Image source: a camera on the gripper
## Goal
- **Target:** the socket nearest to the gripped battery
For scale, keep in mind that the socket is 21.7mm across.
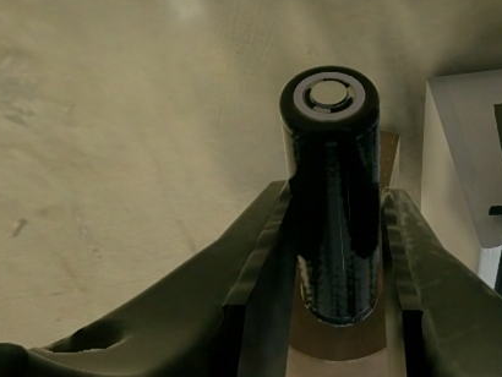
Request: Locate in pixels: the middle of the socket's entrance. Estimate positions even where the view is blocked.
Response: (341, 284)

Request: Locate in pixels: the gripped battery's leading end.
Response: (341, 293)

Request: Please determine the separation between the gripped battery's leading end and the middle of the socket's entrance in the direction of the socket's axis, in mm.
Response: 10.5 mm

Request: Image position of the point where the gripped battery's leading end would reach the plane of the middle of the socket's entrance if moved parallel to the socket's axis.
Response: (342, 315)

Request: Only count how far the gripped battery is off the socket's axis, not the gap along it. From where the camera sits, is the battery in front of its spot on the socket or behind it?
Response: in front

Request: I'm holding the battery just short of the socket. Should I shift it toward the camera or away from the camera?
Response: I should shift it away from the camera.

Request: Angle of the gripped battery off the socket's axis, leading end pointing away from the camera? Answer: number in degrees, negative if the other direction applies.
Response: -1

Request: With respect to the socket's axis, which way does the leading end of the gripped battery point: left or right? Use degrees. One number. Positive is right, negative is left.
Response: -1

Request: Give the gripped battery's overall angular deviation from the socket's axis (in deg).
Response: 2°
